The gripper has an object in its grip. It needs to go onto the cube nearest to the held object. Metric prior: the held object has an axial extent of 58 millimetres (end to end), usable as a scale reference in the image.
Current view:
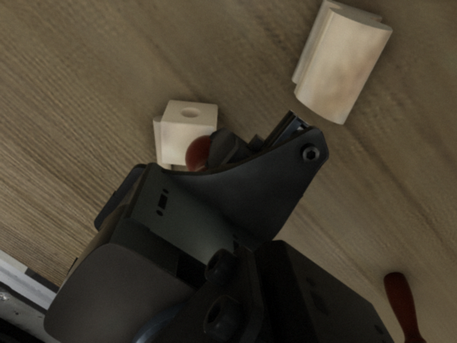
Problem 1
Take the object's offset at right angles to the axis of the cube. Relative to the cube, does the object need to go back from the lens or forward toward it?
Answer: Back from the lens, 5.5 mm.
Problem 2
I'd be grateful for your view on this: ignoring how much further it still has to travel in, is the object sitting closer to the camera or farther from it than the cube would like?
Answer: closer
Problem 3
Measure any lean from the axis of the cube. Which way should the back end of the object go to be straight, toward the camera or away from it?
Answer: Away from the camera, by 15°.
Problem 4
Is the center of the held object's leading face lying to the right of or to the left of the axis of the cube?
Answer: right
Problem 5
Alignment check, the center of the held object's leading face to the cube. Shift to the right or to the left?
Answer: left
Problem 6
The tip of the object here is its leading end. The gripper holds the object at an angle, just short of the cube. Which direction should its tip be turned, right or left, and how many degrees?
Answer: Right, 8 degrees
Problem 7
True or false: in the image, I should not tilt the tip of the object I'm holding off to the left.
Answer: True
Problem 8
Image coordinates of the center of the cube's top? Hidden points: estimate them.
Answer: x=186, y=146
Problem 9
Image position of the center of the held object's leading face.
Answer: x=207, y=153
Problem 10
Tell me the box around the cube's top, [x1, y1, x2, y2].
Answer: [159, 122, 213, 169]
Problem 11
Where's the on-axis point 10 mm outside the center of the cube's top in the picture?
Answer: x=183, y=156
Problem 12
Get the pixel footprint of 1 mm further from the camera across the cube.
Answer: 1.4
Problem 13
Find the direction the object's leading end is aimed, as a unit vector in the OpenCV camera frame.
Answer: [-0.13, -0.41, 0.90]
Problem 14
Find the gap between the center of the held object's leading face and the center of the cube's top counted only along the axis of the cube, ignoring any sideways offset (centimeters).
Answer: 1.01
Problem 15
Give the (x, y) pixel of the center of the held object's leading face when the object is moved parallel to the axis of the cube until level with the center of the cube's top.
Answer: x=209, y=144
